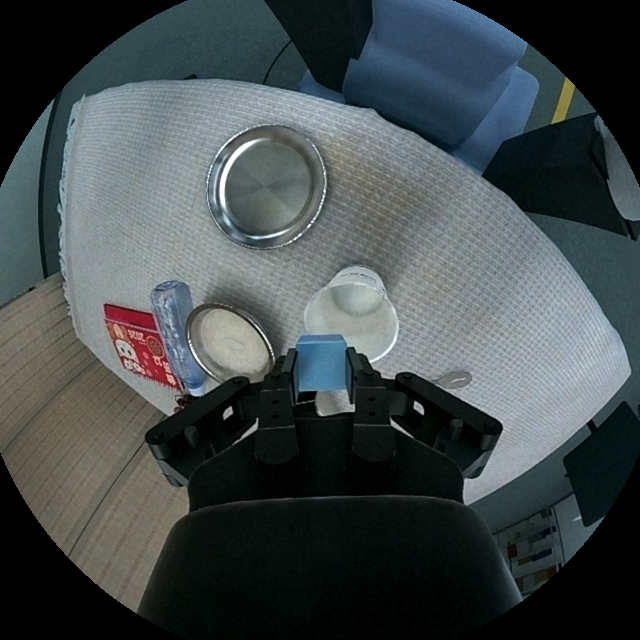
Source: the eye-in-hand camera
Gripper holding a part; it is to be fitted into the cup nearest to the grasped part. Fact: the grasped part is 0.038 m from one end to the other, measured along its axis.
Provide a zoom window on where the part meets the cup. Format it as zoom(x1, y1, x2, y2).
zoom(240, 200, 450, 410)
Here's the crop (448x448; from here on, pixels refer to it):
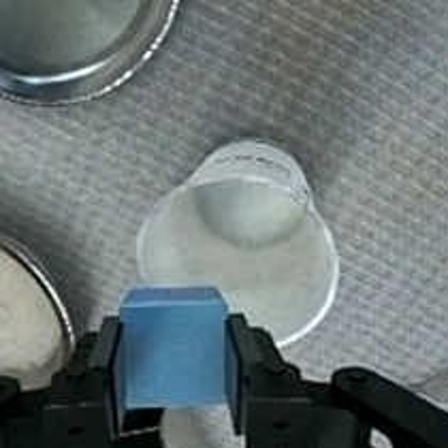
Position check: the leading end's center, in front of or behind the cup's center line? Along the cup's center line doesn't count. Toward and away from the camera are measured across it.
Behind
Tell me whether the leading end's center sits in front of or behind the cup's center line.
Behind
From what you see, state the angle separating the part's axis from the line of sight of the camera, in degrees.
13°
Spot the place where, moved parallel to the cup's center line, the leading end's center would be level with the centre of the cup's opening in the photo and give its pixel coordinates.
[180, 309]
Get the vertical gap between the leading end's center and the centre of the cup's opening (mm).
14 mm
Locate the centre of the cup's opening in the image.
[235, 271]
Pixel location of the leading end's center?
[173, 329]
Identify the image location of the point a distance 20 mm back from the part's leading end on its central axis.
[174, 342]
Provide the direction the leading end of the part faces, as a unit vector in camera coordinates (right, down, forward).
[0.00, -0.08, 1.00]
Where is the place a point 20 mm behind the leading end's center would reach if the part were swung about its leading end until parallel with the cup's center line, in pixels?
[162, 363]
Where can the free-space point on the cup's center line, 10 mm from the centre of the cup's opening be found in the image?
[232, 284]
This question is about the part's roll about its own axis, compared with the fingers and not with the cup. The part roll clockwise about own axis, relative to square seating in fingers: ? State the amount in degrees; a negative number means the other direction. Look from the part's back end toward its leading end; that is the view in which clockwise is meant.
-1
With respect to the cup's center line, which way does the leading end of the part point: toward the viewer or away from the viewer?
Away
